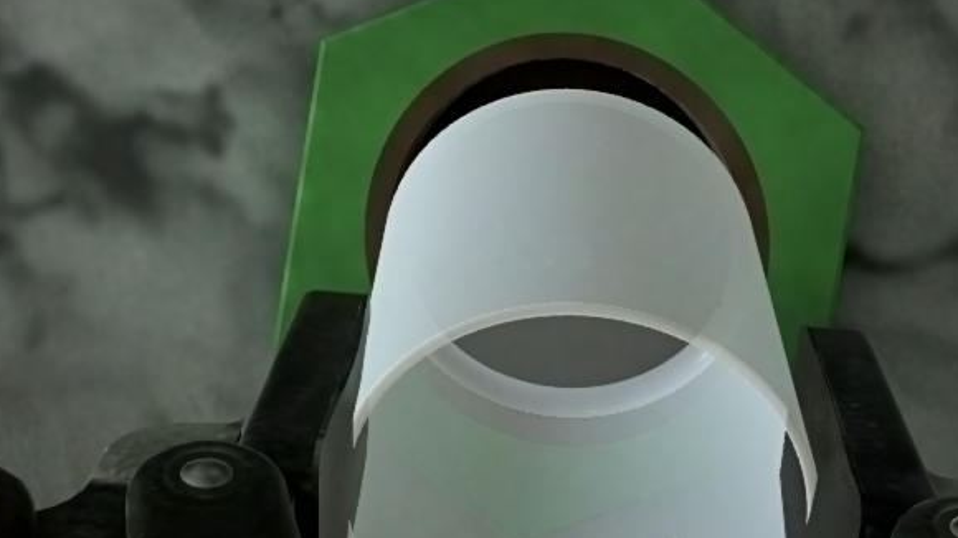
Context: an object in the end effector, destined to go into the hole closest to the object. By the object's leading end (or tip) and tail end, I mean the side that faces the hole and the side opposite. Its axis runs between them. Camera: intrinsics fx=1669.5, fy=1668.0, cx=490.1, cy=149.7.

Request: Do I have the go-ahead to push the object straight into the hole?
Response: No. Tilt the object's tail end 25° toward the top of the picture, pivoting on its leading end. Then slide it straight in.
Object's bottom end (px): (568, 251)
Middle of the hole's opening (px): (565, 240)
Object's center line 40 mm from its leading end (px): (569, 458)
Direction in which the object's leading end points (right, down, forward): [0.04, -0.46, 0.89]

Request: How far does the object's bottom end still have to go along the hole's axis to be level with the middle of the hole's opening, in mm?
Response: Can't tell exactly from nearly end-on: probably 0 to 20 mm. A side view would settle it.
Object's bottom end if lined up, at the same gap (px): (565, 251)
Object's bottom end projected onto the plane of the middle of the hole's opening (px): (568, 240)
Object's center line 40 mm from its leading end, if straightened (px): (567, 294)
